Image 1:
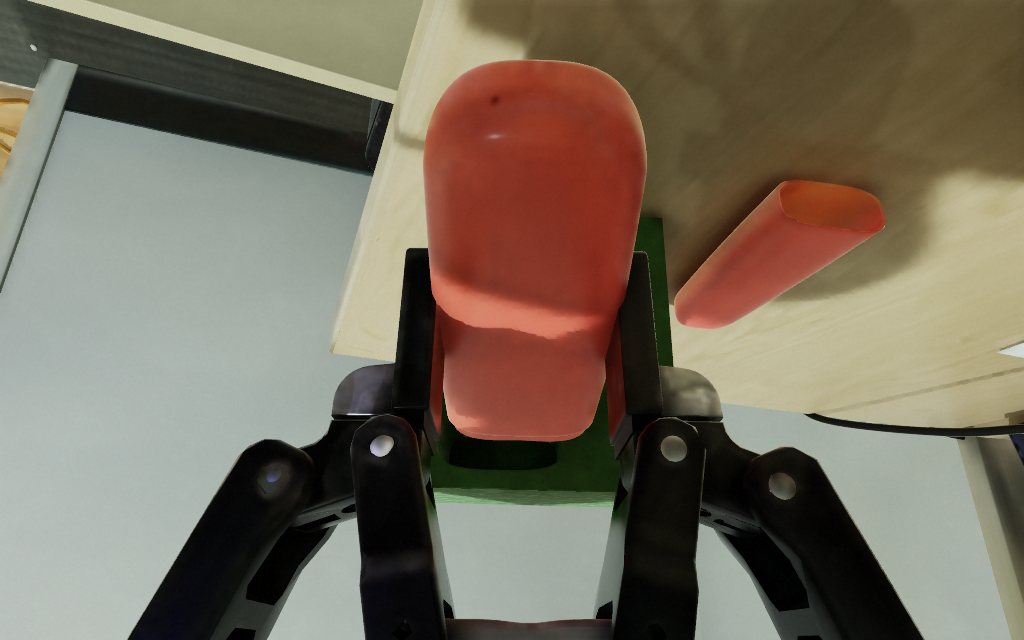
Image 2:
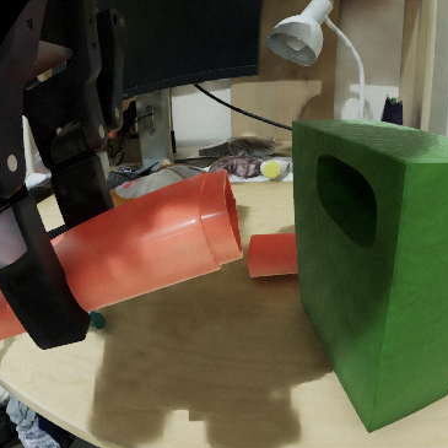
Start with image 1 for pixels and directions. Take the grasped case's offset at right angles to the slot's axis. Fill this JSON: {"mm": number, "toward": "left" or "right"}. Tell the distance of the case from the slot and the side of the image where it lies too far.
{"mm": 7.0, "toward": "right"}
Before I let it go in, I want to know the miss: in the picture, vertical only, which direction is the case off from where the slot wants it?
Up
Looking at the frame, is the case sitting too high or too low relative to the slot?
Too high
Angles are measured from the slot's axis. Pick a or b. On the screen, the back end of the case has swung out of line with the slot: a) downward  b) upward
b
